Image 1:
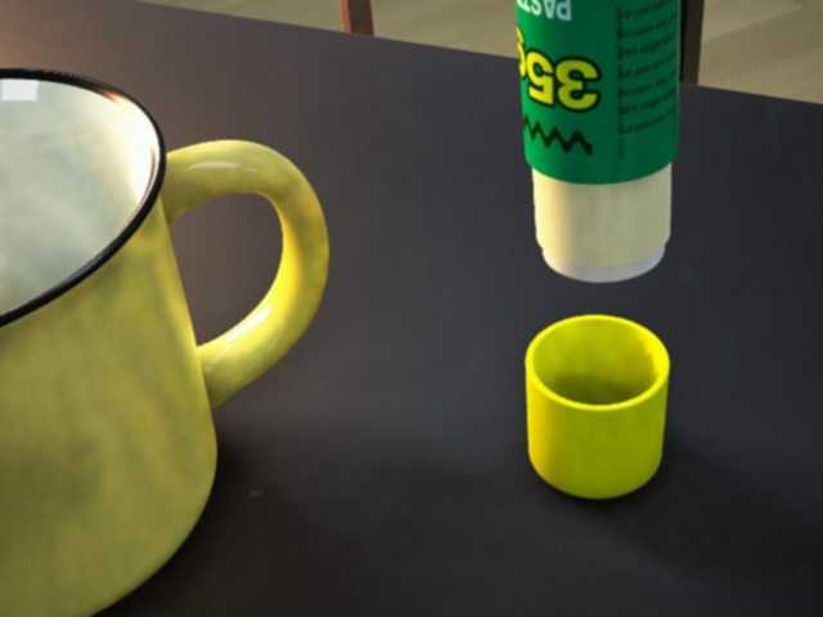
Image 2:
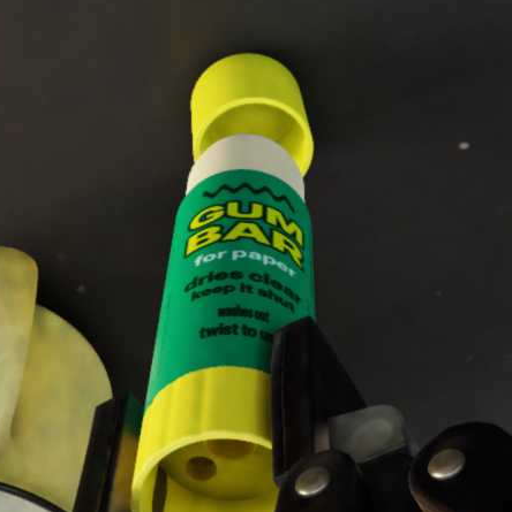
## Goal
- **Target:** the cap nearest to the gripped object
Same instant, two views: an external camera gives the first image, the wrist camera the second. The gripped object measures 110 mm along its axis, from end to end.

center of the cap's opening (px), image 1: (596, 360)
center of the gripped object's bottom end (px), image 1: (603, 252)
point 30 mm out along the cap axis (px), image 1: (599, 248)
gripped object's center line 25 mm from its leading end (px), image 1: (600, 142)
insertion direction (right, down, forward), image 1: [0.08, 0.77, 0.63]
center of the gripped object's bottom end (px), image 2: (246, 180)
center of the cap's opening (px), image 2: (253, 151)
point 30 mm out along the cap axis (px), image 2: (262, 213)
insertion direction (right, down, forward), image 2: [-0.07, -0.53, 0.85]
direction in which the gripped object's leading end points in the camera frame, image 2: [0.03, -0.48, 0.88]
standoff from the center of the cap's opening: 24.2 mm
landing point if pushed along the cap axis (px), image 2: (239, 132)
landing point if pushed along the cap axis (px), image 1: (601, 340)
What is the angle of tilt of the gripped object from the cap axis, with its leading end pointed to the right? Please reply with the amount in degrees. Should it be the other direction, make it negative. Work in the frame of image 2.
5
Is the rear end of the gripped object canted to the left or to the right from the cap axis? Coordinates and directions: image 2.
left
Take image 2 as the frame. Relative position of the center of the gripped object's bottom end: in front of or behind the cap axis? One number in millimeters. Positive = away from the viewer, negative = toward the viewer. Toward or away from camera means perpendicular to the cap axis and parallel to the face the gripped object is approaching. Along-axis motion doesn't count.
-6.1
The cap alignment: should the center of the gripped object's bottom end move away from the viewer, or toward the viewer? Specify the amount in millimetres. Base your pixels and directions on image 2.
away, 6.1 mm
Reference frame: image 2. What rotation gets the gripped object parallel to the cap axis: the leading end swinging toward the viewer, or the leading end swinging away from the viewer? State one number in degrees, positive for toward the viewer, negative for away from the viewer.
4
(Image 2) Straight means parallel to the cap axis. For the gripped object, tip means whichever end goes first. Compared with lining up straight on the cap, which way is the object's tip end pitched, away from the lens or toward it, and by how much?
Away from the lens, 4°
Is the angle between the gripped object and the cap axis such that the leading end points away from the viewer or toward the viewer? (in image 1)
toward
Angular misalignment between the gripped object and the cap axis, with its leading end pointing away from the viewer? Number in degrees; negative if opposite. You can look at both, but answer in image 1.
-6
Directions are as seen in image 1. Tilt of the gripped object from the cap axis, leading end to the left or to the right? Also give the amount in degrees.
right, 2°
